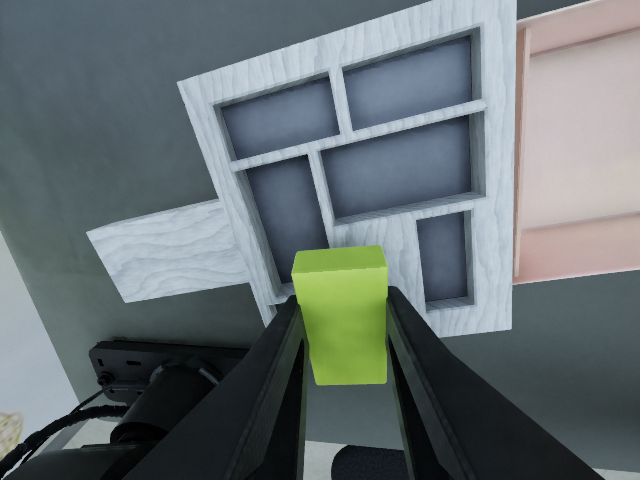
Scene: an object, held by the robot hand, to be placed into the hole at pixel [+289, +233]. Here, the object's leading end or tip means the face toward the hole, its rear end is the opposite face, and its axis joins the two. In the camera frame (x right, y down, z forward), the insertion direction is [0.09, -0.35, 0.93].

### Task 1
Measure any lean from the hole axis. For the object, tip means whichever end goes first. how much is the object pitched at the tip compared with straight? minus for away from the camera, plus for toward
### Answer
+9°
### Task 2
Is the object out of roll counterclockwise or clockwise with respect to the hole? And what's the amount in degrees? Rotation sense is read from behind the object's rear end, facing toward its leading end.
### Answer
7 degrees clockwise
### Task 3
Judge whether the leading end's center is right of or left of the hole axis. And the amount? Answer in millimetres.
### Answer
29 mm right
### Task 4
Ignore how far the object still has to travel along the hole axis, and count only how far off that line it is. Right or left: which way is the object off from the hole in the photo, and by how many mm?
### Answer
Right, 29 mm
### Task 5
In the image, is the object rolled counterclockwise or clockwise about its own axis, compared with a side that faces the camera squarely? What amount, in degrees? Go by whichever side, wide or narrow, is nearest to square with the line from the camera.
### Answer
2 degrees counterclockwise
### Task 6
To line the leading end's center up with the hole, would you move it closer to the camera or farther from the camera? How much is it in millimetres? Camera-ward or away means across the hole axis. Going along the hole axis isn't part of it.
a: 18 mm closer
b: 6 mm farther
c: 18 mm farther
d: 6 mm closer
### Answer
a
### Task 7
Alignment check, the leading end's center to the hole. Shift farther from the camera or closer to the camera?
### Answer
Closer
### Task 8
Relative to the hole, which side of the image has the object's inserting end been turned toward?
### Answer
Left
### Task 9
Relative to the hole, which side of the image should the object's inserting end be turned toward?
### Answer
Right
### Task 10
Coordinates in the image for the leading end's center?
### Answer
(344, 309)
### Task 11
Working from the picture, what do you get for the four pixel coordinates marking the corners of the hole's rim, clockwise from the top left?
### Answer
(232, 171), (308, 152), (339, 288), (273, 298)
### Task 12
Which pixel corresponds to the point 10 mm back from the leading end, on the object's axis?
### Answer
(345, 330)
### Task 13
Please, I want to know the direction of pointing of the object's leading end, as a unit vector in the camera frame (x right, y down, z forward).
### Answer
[0.05, -0.51, 0.86]
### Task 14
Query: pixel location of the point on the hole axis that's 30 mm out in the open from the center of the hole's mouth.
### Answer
(270, 263)
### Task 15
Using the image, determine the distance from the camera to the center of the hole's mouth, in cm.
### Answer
11.4 cm
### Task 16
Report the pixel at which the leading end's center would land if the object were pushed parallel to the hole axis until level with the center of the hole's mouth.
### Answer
(344, 283)
